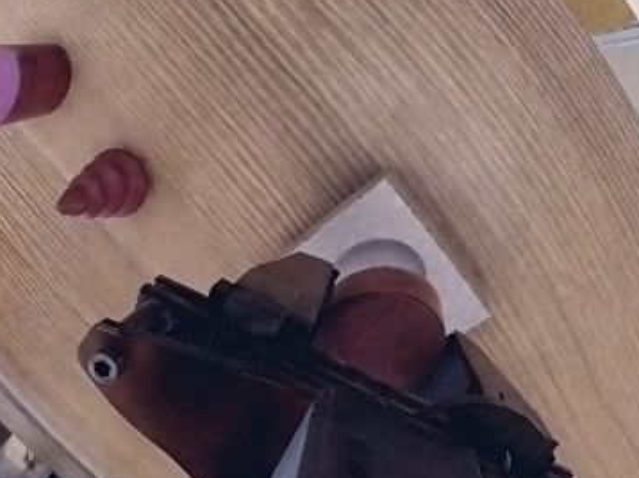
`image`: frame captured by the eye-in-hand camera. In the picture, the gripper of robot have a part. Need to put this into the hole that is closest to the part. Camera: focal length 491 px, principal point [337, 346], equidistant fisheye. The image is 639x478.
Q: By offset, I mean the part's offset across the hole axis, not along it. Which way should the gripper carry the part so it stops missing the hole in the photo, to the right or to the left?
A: It should carry it to the left.
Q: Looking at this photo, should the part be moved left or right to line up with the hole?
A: It should be moved left.
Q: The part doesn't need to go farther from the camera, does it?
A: Yes, it does.
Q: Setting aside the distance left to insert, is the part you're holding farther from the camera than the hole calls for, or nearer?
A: Nearer
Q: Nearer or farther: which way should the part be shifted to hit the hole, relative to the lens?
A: Farther
